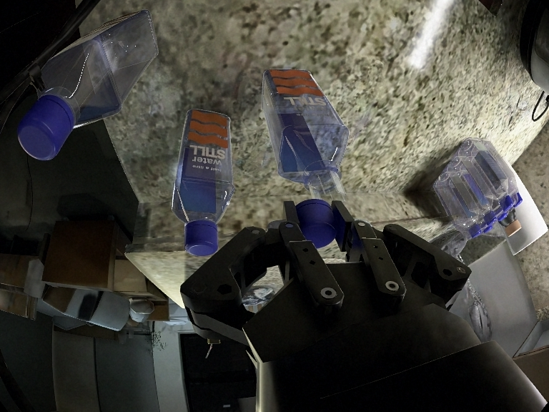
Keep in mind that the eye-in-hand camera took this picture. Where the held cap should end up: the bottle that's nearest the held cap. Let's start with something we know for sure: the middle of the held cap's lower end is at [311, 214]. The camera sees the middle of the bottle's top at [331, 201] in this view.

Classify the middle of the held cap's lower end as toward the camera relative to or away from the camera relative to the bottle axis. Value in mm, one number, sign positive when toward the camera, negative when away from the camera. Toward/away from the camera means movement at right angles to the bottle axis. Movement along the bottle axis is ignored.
-0.3
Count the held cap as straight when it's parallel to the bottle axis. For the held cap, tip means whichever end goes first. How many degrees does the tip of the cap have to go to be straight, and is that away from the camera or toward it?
14°, toward the camera
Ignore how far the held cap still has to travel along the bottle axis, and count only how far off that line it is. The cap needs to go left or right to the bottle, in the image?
Right
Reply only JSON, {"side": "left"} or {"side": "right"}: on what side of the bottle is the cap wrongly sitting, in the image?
{"side": "left"}
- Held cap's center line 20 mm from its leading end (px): [315, 235]
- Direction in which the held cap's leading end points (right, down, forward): [-0.02, -0.70, 0.72]
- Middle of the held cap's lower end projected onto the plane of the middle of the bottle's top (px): [310, 209]
